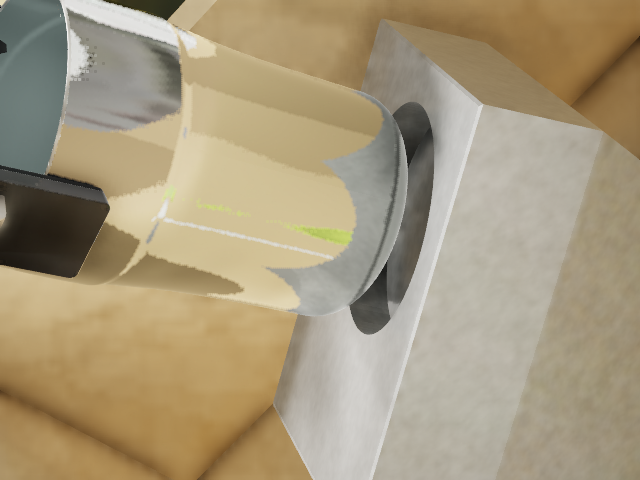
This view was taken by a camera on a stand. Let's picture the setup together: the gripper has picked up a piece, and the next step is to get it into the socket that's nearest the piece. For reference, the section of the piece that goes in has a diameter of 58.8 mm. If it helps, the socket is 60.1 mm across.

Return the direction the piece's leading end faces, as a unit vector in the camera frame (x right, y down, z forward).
[0.85, 0.21, 0.49]
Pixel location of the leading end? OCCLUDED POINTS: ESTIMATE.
(355, 209)
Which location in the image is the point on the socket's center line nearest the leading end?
(364, 212)
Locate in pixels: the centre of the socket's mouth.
(388, 217)
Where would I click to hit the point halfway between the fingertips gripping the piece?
(85, 144)
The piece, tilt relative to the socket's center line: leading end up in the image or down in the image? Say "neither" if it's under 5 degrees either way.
neither
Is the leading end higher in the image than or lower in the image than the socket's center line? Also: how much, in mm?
0 mm
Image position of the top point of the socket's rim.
(412, 101)
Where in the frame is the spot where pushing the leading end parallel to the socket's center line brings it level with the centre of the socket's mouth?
(379, 214)
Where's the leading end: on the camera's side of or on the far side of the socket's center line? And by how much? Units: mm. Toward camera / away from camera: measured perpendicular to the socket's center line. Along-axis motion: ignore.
far side, 8 mm
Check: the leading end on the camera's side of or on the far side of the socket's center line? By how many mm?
far side, 8 mm
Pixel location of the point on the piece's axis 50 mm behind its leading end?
(184, 165)
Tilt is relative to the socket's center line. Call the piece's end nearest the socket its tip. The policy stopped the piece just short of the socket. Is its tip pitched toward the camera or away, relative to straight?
Its tip is pitched away from the camera.
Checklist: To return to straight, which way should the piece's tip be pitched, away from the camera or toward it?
The tip should be pitched 13° toward the camera.
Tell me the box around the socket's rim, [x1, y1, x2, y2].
[347, 101, 434, 333]
